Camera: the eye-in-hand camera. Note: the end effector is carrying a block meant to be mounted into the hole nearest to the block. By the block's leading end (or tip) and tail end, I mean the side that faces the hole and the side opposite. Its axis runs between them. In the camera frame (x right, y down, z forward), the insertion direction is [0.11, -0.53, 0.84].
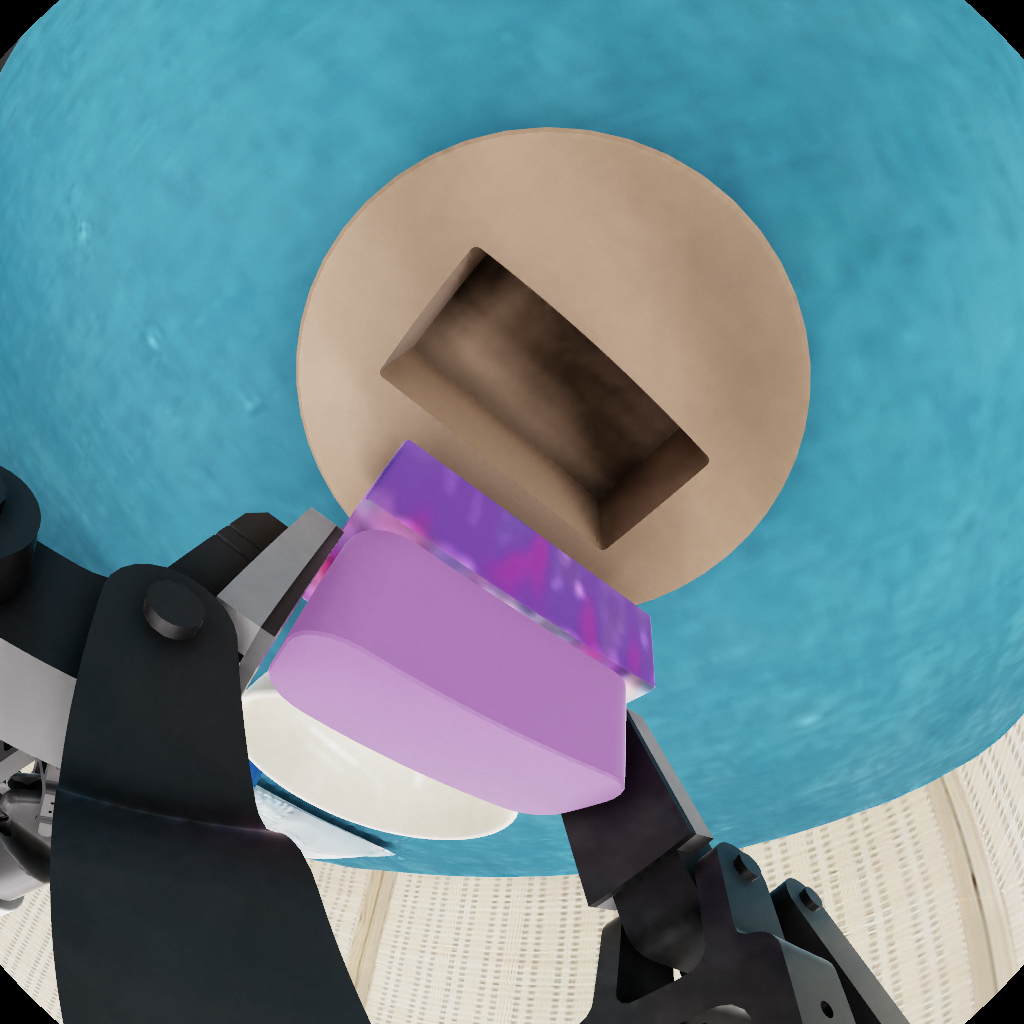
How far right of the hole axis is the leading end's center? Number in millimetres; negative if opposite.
-4.5
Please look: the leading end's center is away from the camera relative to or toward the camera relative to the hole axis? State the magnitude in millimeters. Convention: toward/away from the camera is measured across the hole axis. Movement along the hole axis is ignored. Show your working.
Leading end at (494, 579), hole at (548, 413)
Gap along the axis ≈ 13.8 mm
Pushed straight in, it lands at (502, 541)
Its miss has a component of 134.5 px away from the camera
Scale that way ≈ 4.17 px/mm
Offset = 134.5 / 4.17 = 32.3 mm
Answer: 32.3 mm away
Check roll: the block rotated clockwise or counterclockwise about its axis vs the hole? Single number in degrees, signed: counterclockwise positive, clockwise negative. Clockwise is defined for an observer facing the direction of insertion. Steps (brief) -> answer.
Across its leading end, its midline runs from (368, 492) to (600, 649)
Matched to the hole, that would run from (369, 490) to (598, 650)
So it's rolled about 1° counterclockwise
Answer: 1
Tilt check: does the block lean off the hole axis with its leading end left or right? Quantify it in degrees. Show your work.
Leading end at (494, 579)
30 mm back along its center line: (461, 704)
If it were straight, that would be at (468, 698)
The difference has a component of 6.0 px left
At about 6.21 px/mm, that's 6.0 / 6.21 = 1.0 mm
Its tail end leans asin(1.0 / 30) = 2° that way, so its leading end points right
Answer: 2° right
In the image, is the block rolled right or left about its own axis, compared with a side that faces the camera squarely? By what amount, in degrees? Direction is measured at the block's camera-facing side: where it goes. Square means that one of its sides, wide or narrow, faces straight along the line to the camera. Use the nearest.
26° right
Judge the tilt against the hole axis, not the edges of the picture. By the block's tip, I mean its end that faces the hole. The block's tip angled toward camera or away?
toward
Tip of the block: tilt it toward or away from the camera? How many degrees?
Away, 4°
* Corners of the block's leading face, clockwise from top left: (407, 437), (652, 617), (556, 675), (338, 537)
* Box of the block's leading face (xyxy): [338, 437, 652, 675]
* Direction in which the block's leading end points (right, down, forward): [0.15, -0.57, 0.80]
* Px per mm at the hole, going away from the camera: 4.8
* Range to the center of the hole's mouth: 9.3 cm
